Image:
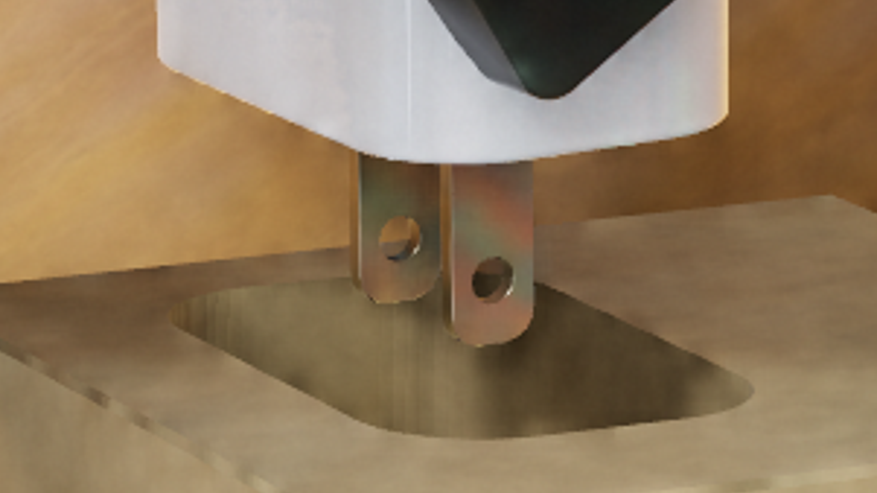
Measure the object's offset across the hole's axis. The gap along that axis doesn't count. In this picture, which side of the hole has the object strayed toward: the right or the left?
It has strayed toward the left.
